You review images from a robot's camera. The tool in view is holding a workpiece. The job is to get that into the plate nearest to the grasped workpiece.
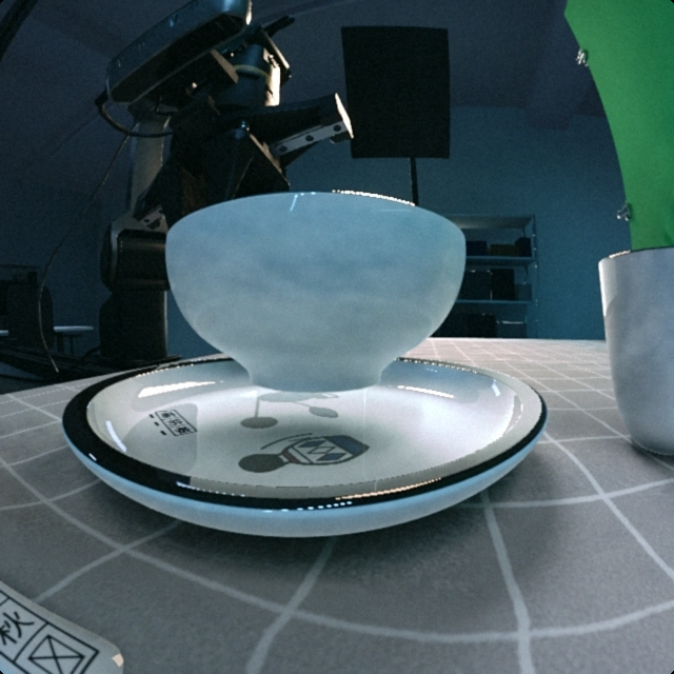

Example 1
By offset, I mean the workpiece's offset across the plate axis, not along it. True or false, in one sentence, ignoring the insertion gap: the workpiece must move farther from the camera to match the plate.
True, it must move farther from the camera.
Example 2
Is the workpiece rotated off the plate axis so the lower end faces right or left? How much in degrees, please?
left, 1 deg
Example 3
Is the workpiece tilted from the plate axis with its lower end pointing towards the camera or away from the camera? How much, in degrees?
towards, 1 deg
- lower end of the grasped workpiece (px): [315, 379]
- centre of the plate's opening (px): [301, 380]
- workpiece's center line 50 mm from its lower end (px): [316, 252]
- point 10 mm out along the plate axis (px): [301, 356]
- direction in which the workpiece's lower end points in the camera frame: [-0.01, 1.00, 0.04]
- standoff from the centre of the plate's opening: 2.1 mm
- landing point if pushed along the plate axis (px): [315, 385]
